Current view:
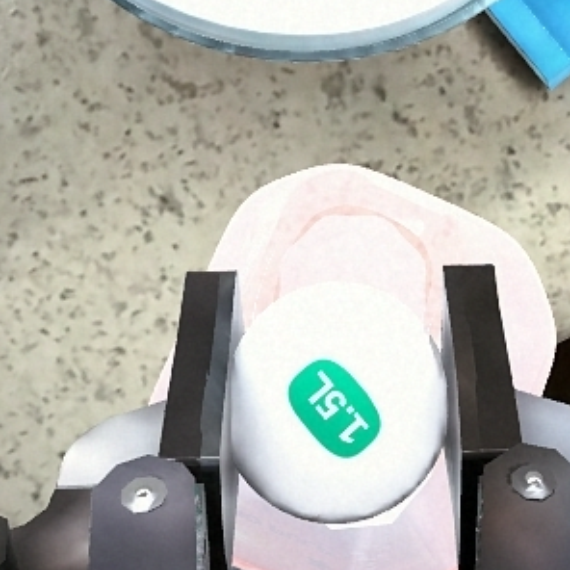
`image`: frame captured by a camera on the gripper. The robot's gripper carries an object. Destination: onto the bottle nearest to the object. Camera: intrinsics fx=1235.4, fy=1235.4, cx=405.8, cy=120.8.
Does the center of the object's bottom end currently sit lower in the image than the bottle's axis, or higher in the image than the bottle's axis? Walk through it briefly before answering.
Leading end at (338, 389), bottle at (355, 452)
Gap along the axis ≈ 22.1 mm
Pushed straight on, it lands at (339, 366)
Its miss has a component of 86.5 px up in the image
Scale that way ≈ 6.16 px/mm
Offset = 86.5 / 6.16 = 14.0 mm
Answer: higher
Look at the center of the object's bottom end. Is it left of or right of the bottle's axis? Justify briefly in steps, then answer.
Leading end at (338, 389), bottle at (355, 452)
Gap along the axis ≈ 22.1 mm
Pushed straight on, it lands at (339, 366)
Its miss has a component of 16.0 px left
Scale that way ≈ 6.11 px/mm
Offset = 16.0 / 6.11 = 2.6 mm
Answer: left
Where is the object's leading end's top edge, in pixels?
(338, 280)
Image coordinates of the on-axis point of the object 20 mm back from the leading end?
(335, 409)
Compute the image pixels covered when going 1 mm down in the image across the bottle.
6.2
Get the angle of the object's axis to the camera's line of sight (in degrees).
8°
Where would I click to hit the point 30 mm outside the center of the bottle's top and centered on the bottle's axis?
(356, 500)
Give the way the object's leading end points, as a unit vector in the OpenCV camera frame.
[-0.04, 0.08, 1.00]
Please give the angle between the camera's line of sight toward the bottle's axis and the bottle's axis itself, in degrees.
12°
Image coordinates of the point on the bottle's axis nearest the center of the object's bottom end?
(356, 486)
